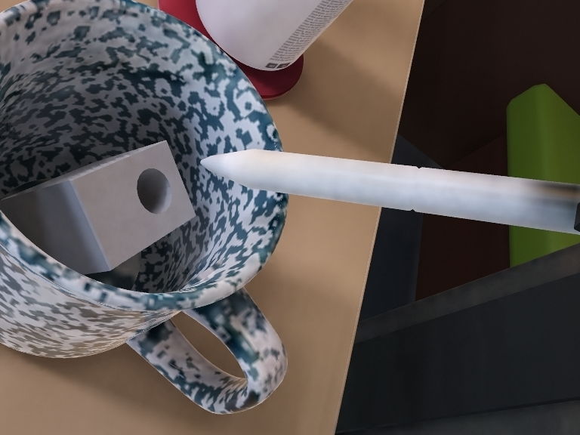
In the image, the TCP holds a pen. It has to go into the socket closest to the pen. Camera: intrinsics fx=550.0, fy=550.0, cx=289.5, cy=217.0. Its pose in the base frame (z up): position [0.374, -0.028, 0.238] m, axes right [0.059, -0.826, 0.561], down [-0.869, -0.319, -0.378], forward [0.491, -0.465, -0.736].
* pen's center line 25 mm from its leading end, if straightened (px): (275, 142)
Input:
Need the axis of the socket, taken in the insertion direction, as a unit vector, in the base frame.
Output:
[0.09, 0.40, -0.91]
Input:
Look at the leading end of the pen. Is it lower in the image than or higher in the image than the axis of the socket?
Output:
higher
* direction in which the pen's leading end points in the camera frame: [-0.91, -0.14, 0.38]
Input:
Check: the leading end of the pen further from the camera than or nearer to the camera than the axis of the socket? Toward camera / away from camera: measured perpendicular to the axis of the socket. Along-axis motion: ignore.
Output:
nearer
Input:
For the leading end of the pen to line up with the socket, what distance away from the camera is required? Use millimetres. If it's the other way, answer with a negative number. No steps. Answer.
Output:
4.1
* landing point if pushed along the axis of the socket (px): (141, 178)
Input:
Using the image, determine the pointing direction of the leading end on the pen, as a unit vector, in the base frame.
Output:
[0.26, 0.63, -0.74]
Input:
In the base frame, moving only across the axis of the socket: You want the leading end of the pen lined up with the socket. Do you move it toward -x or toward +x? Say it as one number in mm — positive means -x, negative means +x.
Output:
1.0
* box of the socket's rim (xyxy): [137, 168, 171, 214]
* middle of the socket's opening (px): (154, 191)
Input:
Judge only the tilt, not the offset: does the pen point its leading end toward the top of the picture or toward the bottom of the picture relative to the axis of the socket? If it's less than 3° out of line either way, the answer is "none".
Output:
up
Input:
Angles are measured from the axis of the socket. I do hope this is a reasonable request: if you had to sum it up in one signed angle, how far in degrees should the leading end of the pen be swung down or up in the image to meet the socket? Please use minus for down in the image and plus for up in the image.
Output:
-18°
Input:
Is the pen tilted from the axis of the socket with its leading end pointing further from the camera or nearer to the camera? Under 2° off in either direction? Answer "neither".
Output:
nearer
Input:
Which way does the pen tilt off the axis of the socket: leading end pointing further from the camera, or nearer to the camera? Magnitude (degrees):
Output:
nearer, 6°
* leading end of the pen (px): (201, 162)
